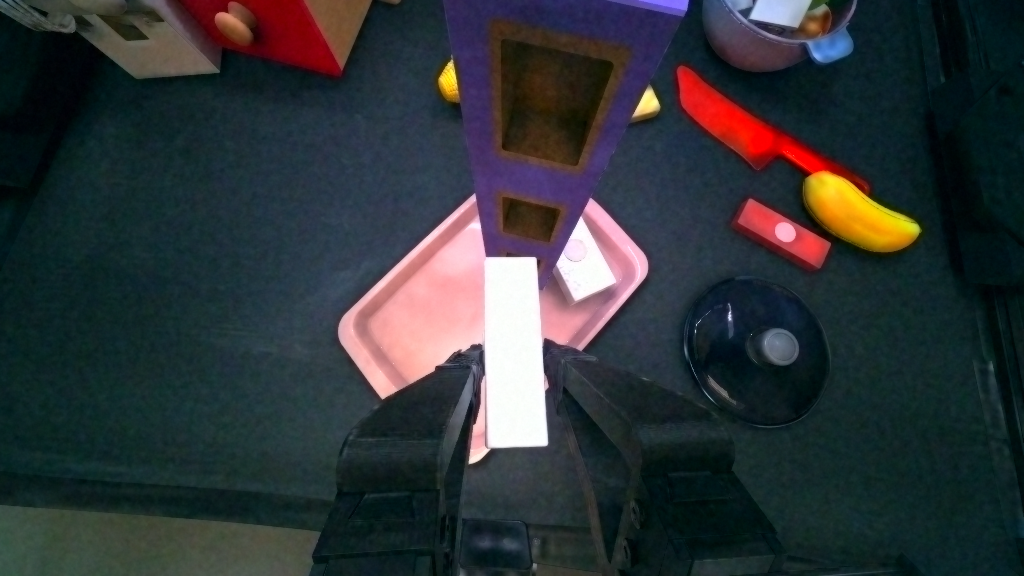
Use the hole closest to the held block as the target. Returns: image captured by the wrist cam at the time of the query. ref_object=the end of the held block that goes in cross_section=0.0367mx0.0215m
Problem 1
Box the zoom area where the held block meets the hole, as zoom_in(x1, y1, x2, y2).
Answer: zoom_in(270, 80, 640, 450)
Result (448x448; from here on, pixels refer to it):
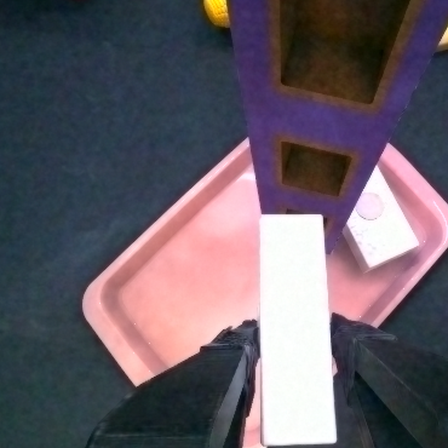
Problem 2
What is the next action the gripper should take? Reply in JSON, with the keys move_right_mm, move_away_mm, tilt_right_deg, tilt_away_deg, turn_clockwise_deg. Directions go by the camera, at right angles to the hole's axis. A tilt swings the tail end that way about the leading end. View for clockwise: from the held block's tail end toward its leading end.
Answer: {"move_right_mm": 3.1, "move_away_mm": -2.3, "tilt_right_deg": -15, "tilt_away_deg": 9, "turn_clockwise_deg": -1}
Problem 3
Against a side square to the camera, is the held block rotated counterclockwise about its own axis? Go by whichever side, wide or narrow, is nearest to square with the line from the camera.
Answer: no
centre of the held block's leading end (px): (289, 234)
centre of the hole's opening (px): (312, 172)
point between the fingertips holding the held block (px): (291, 326)
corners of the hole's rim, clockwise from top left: (281, 140), (352, 156), (337, 197), (281, 183)
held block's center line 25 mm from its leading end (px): (291, 300)
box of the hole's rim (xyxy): [281, 140, 352, 197]
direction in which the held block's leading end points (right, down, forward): [-0.03, -0.94, 0.35]
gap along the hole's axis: 25.6 mm
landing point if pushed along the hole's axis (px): (304, 172)
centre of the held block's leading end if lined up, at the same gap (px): (297, 235)
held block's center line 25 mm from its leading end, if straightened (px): (272, 299)
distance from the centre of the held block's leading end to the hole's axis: 3.9 mm
